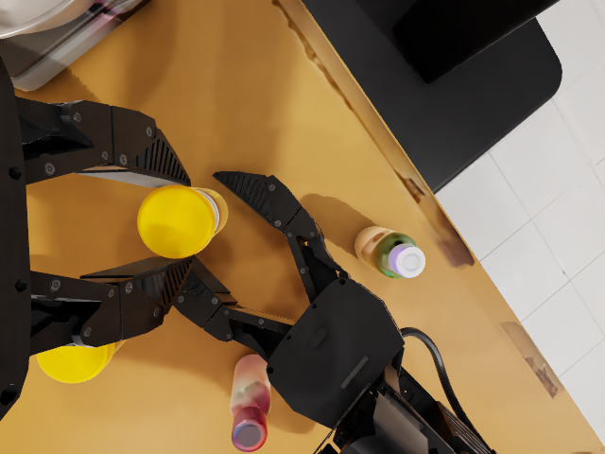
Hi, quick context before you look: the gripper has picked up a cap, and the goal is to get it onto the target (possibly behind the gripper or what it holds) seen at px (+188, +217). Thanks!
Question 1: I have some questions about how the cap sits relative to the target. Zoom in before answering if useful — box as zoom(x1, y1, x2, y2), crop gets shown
zoom(130, 160, 260, 290)
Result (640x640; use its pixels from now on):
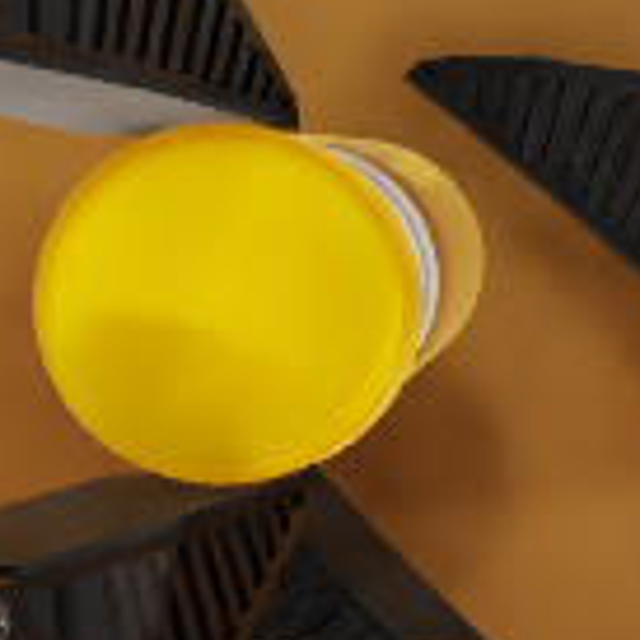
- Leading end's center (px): (249, 303)
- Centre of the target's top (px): (286, 283)
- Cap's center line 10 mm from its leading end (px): (222, 303)
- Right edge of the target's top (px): (431, 281)
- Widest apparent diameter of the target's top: 295 px
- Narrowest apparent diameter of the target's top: 275 px
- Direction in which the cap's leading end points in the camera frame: [-0.06, -0.02, 1.00]
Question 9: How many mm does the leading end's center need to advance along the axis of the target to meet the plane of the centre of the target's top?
Hard to tell from nearly end-on: probably 3 to 27 mm. A side view would help.
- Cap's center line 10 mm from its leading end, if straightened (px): (229, 310)
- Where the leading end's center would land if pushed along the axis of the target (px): (274, 294)
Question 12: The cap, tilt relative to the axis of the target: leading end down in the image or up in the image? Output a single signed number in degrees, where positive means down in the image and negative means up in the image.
5
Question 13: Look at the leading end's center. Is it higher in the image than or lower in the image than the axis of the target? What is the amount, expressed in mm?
Lower, 1.6 mm
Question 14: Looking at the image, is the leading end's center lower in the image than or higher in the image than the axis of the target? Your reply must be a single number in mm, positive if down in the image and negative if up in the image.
1.6
